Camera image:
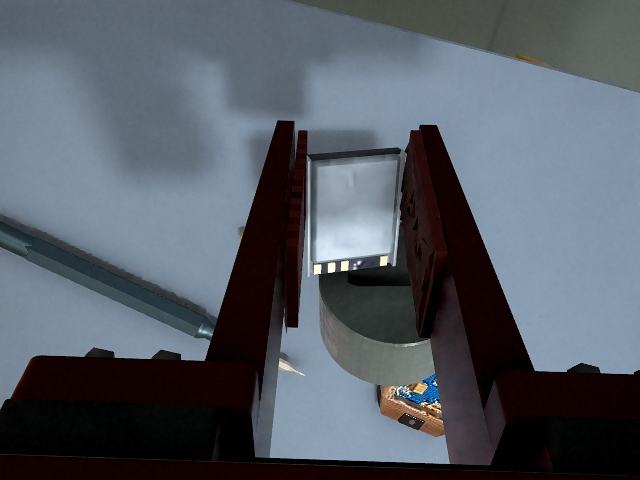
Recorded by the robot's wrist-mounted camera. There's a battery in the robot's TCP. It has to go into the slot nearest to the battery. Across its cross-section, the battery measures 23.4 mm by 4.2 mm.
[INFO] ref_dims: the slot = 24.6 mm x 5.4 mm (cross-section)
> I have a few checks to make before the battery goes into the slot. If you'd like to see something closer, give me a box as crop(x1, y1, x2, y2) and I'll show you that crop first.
crop(230, 70, 580, 420)
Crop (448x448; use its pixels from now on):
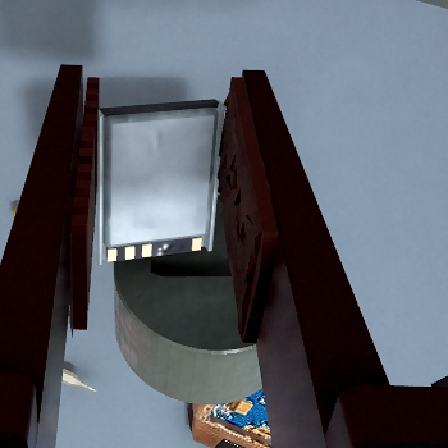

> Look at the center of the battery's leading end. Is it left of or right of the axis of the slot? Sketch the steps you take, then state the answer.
Leading end at [153, 255], slot at [210, 266]
Gap along the axis ≈ 5.9 mm
Pushed straight in, it lands at [153, 272]
Its miss has a component of 56.8 px left
Scale that way ≈ 4.94 px/mm
Offset = 56.8 / 4.94 = 11.5 mm
So: Left

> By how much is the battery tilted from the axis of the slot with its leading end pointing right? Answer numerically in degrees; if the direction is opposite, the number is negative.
2

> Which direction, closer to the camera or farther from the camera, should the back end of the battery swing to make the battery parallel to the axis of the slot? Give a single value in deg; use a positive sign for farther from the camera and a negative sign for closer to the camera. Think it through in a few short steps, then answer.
If it were straight, the battery would be seen about 37° from end-on
It's seen about 59° from end-on
Its back end leans 59 - 37 = 22° farther from the camera, so its leading end points closer to the camera
So: -22

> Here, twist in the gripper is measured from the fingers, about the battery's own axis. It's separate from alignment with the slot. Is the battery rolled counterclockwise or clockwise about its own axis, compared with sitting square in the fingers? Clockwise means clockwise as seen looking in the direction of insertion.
Counterclockwise

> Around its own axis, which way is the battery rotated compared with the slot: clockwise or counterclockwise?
Counterclockwise

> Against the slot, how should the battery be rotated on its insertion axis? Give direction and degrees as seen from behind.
Clockwise 15°

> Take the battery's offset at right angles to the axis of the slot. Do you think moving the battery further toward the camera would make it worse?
Yes

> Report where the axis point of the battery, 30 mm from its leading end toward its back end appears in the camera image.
[160, 111]

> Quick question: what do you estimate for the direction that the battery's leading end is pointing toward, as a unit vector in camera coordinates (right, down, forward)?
[-0.01, 0.88, 0.48]

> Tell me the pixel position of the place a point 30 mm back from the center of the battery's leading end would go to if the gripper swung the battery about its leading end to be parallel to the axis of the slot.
[159, 147]

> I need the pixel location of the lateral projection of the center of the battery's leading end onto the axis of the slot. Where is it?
[213, 248]
